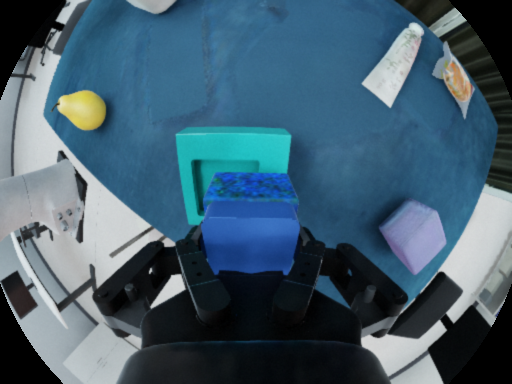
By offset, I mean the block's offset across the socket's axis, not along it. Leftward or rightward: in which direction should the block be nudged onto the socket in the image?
Leftward
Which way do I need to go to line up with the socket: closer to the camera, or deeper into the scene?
Closer to the camera.
